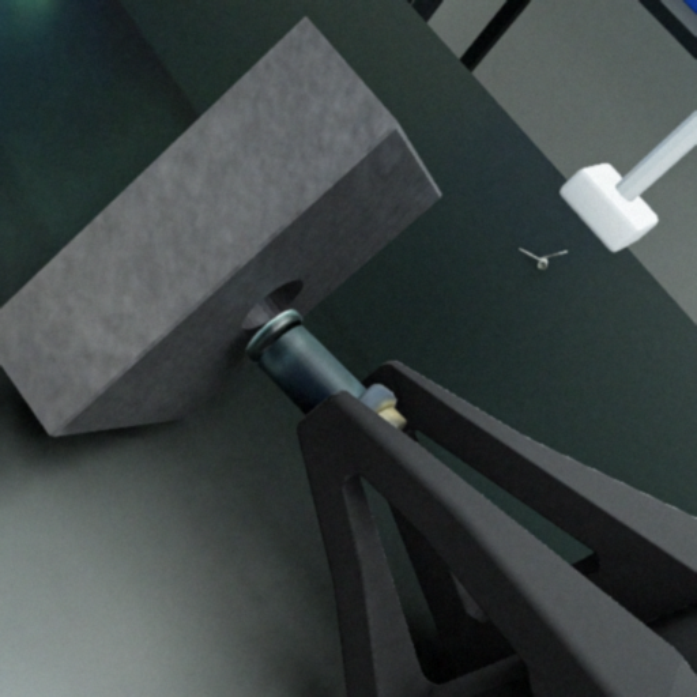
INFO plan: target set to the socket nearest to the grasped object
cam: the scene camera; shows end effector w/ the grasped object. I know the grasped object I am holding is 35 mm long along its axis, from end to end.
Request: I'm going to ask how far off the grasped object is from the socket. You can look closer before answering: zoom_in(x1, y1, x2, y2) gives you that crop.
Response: zoom_in(150, 240, 340, 430)
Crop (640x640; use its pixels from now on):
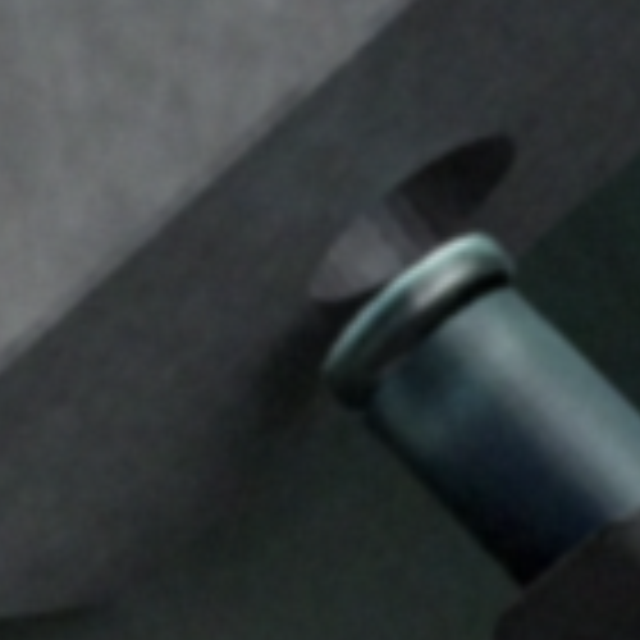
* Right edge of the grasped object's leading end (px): (488, 234)
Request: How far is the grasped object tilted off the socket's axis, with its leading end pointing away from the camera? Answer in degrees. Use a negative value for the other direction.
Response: 0.4
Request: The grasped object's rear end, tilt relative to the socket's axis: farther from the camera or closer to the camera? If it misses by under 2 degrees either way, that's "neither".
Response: neither
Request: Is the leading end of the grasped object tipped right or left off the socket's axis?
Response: Left
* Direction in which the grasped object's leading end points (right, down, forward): [-0.67, -0.72, 0.18]
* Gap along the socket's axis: 4 mm
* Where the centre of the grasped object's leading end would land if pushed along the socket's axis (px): (372, 267)
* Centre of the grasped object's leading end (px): (404, 309)
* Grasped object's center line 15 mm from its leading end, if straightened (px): (546, 492)
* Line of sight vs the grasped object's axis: 74.9 degrees
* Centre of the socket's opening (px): (415, 219)
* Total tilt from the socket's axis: 4.6 degrees
